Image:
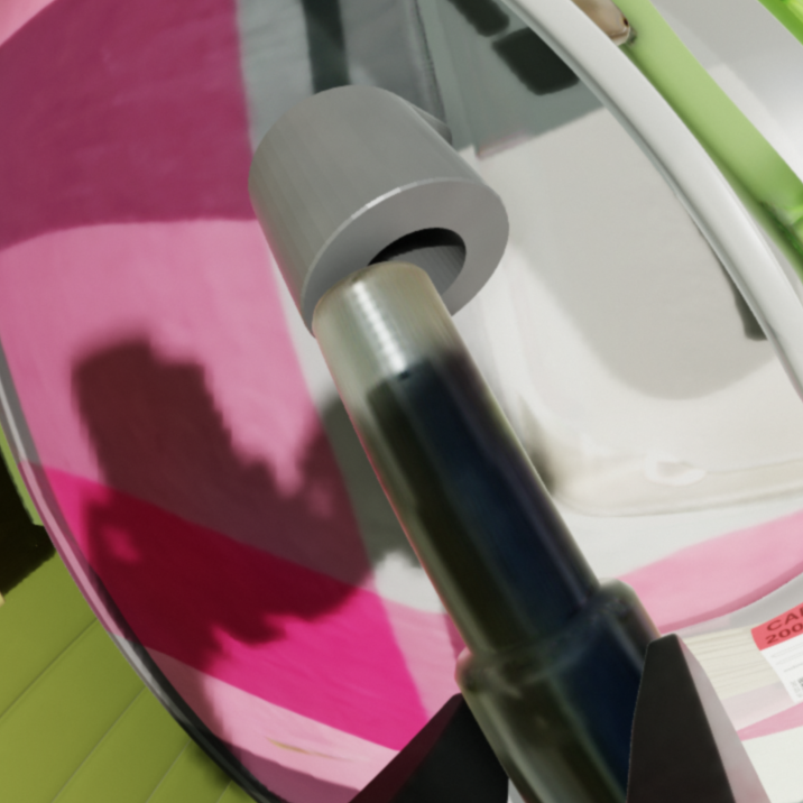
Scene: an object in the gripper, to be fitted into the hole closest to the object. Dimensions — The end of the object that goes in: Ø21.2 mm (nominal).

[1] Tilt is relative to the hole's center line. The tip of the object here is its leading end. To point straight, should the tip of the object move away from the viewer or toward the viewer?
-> away
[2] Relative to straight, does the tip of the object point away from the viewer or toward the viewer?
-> toward
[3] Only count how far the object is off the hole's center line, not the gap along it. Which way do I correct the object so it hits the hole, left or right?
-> right
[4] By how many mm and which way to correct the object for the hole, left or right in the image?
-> 8 mm right
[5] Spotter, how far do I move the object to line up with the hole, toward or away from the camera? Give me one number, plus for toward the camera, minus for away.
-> -6 mm
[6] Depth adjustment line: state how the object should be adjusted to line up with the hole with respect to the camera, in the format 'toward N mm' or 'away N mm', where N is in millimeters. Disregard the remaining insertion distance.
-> away 6 mm
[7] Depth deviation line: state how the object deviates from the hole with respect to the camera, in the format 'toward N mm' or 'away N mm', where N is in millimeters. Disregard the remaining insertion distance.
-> toward 6 mm
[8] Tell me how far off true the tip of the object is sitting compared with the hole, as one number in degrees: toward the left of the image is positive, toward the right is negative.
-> -5.1°
